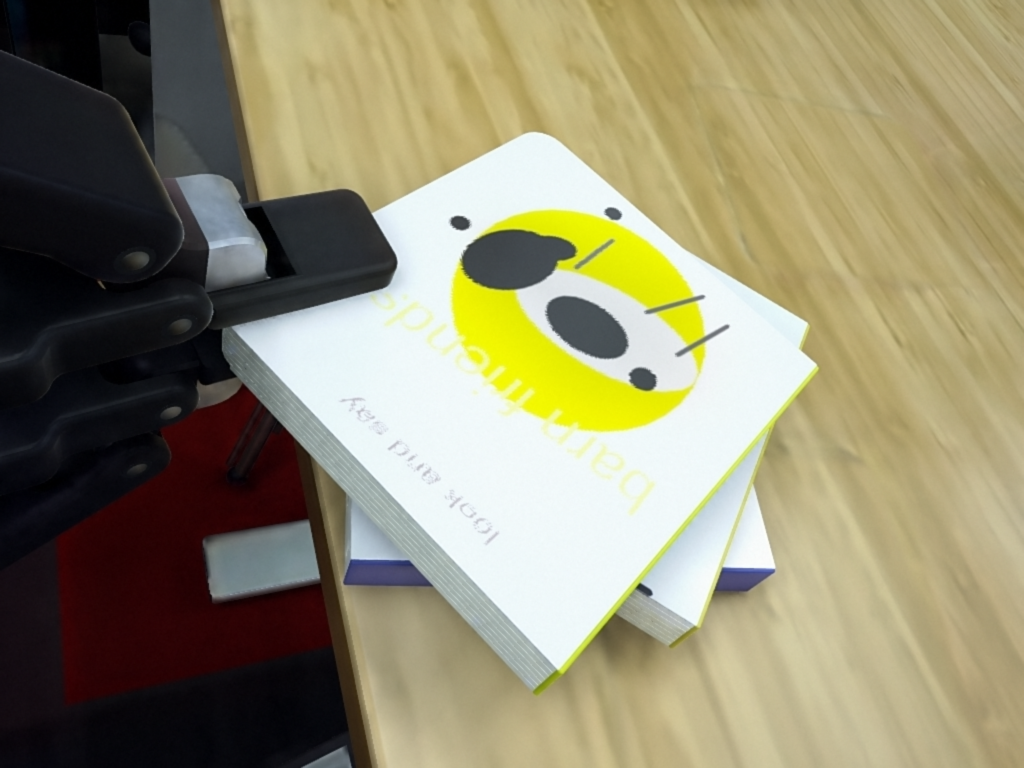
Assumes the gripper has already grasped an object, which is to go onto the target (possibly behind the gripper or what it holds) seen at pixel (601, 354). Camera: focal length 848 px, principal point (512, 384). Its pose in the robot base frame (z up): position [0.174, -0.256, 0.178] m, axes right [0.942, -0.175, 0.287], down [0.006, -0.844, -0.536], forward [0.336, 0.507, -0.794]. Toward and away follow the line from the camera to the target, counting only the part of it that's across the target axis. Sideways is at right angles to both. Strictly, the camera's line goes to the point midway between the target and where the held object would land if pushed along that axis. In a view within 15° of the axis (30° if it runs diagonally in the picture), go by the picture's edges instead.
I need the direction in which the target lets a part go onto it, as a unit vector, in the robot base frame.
[0.00, 0.00, -1.00]
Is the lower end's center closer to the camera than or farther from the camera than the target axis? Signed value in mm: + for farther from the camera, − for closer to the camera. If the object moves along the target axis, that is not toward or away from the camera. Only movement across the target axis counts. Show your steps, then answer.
Lower end at (527, 378), target at (601, 354)
Gap along the axis ≈ 8.3 mm
Pushed straight on, it lands at (516, 398)
Its miss has a component of 81.7 px closer to the camera
Scale that way ≈ 3.35 px/mm
Offset = 81.7 / 3.35 = 24.4 mm
Final answer: -24.4
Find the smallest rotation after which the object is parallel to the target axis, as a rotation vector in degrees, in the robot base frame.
[1, -1, 0]
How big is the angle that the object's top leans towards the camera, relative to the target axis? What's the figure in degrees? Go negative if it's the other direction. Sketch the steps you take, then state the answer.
If it were straight, the object would be seen about 38° from end-on
It's seen about 40° from end-on
Its top leans 40 - 38 = 2° farther from the camera, so its lower end points closer to the camera
Final answer: -2
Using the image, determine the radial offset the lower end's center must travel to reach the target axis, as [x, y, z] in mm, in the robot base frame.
[24.0, 12.3, 0.0]
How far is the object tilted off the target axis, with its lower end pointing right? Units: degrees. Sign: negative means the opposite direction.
0
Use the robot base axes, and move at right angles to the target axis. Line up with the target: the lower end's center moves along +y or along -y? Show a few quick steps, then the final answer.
Move right ≈ 11.5 mm, along [0.79, -0.61, 0.00]
Move farther from the camera ≈ 24.4 mm, along [0.61, 0.79, 0.00]
y: 11.5 × -0.61 + 24.4 × 0.79 = 12.3 mm
Final answer: +y
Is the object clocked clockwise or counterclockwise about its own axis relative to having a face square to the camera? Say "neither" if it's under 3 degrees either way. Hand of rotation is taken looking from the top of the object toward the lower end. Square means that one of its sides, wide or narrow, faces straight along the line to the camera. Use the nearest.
clockwise
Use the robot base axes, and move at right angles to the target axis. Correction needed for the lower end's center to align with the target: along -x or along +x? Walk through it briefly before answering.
Move right ≈ 11.5 mm, along [0.79, -0.61, 0.00]
Move farther from the camera ≈ 24.4 mm, along [0.61, 0.79, 0.00]
x: 11.5 × 0.79 + 24.4 × 0.61 = 24.0 mm
Final answer: +x
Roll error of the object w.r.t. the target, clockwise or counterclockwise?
clockwise
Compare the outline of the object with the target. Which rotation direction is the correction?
Counterclockwise
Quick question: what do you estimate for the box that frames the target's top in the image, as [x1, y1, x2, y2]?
[321, 153, 813, 632]
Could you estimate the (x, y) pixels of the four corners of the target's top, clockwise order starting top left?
(529, 153), (813, 323), (701, 632), (321, 395)
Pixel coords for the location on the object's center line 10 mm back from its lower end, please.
(542, 351)
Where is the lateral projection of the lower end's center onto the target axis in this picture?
(614, 334)
